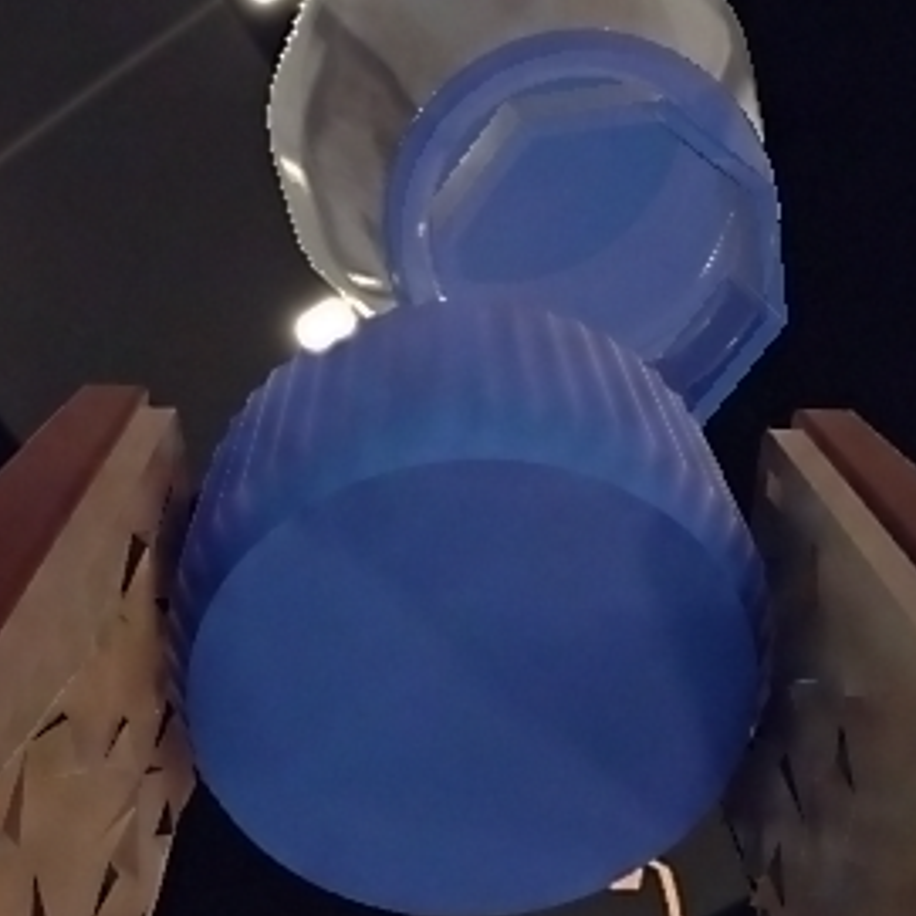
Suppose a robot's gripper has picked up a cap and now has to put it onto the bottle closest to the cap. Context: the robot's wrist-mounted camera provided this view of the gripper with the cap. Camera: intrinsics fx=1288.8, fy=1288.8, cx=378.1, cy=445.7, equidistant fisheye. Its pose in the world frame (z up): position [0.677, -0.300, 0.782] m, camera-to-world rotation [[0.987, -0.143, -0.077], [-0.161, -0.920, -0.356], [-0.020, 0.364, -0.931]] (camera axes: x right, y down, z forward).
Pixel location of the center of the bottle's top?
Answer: (615, 279)
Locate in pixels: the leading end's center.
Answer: (462, 549)
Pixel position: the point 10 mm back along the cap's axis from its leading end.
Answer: (469, 647)
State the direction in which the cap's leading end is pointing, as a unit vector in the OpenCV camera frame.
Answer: [0.02, -0.43, 0.90]
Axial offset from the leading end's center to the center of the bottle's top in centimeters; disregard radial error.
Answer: 1.70 cm
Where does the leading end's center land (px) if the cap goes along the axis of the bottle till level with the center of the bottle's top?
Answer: (452, 442)
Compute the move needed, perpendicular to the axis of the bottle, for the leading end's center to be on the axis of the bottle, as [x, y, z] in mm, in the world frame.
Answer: [12.5, 9.9, 0.0]
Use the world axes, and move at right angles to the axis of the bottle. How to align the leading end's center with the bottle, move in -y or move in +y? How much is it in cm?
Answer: 0.99 cm +y
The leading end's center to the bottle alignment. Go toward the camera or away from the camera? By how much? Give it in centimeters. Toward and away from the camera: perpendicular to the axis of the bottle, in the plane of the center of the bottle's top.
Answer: 0.78 cm toward
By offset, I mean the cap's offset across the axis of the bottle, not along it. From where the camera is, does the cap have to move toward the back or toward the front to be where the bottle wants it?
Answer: front
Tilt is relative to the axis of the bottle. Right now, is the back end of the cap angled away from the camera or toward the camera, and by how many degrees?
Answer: Away from the camera, 4 degrees
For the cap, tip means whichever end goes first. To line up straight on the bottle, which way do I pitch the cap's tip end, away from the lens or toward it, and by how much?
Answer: Away from the lens, 4°
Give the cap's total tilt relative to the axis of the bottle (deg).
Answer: 4
